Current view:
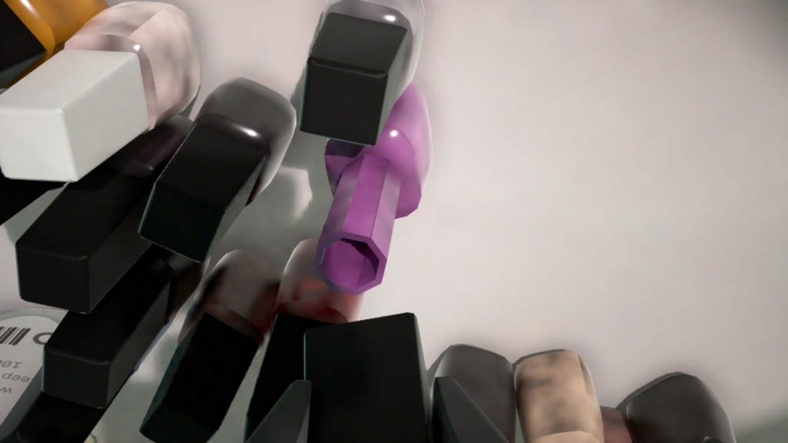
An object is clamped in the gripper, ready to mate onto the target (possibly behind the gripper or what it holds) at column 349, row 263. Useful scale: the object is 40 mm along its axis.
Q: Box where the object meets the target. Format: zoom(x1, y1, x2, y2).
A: zoom(230, 63, 610, 443)
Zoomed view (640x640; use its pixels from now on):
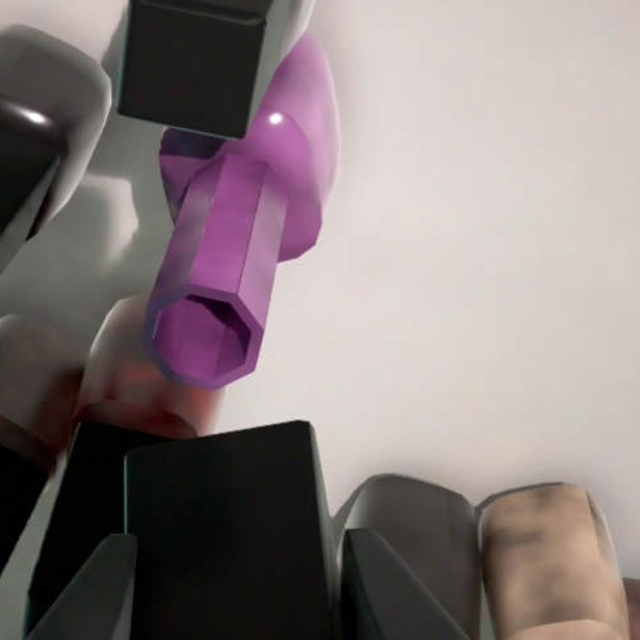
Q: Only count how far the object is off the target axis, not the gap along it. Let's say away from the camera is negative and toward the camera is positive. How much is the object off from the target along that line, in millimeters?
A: -5 mm
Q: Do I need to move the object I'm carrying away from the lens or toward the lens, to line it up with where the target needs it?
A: I need to move it toward the lens.
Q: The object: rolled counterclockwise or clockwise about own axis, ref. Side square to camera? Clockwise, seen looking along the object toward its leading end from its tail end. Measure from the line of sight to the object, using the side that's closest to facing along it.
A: counterclockwise
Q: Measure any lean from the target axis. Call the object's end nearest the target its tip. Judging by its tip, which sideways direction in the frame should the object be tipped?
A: Right
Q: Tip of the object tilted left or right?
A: Left
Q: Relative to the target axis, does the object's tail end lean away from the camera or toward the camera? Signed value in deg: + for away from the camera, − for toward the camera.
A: -4
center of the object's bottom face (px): (233, 509)
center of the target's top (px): (200, 338)
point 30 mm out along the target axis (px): (156, 504)
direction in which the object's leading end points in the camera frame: [-0.07, -0.46, 0.89]
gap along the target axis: 22 mm
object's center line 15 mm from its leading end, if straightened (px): (214, 615)
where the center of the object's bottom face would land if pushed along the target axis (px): (255, 387)
